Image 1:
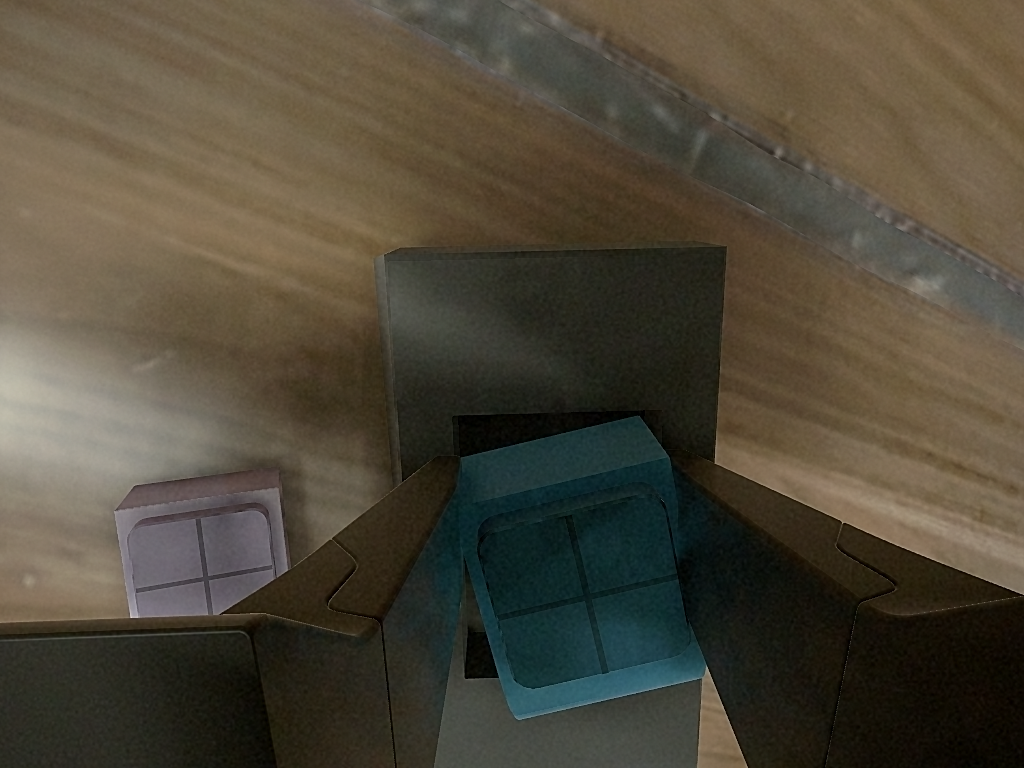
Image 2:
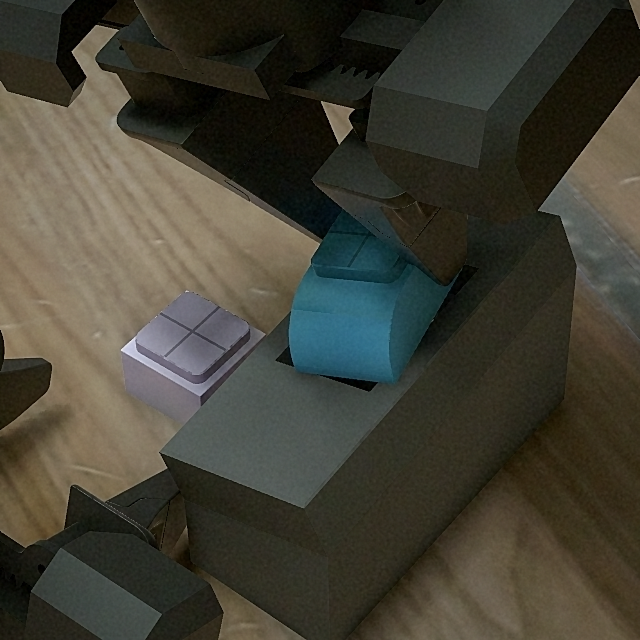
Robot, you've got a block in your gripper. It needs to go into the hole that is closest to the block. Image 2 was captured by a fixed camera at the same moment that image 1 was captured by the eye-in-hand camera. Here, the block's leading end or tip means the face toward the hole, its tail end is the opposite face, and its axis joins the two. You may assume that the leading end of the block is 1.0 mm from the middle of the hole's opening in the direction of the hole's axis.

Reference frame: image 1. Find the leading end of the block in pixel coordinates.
(576, 559)

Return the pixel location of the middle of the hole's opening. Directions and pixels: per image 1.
(558, 551)

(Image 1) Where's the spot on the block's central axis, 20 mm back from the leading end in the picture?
(594, 628)

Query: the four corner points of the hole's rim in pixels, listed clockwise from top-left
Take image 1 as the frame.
(452, 415), (663, 409), (653, 672), (464, 678)

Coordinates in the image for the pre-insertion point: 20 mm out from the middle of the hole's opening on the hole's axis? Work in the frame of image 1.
(570, 617)

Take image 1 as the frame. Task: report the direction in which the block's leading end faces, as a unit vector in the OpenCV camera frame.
[-0.04, -0.26, 0.96]

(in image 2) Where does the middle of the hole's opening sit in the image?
(377, 314)

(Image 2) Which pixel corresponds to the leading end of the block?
(381, 317)

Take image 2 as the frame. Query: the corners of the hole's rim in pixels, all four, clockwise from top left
(383, 242), (479, 268), (369, 392), (274, 360)

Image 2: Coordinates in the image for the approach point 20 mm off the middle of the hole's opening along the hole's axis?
(354, 261)

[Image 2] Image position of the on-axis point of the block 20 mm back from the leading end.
(360, 264)

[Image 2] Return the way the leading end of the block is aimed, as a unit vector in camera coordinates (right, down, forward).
[0.31, 0.71, 0.63]

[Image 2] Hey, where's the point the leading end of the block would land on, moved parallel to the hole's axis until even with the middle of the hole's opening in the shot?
(382, 319)

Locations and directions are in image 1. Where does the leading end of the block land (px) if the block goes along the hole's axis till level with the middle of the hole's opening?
(575, 557)

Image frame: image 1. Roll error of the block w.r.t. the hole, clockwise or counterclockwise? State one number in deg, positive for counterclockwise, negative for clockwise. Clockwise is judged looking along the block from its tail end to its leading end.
+12

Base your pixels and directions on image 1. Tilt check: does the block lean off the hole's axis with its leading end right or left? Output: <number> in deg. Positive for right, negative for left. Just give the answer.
-1

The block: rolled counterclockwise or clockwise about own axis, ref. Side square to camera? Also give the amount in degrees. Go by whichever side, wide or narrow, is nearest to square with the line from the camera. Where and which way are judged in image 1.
Clockwise, 1°

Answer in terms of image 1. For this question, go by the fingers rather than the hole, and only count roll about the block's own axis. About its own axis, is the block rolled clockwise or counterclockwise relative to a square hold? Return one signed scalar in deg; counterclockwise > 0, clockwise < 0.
+12

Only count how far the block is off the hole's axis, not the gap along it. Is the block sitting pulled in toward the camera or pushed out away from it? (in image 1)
Pushed out away from the camera, 1.7 mm.

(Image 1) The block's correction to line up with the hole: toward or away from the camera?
Toward
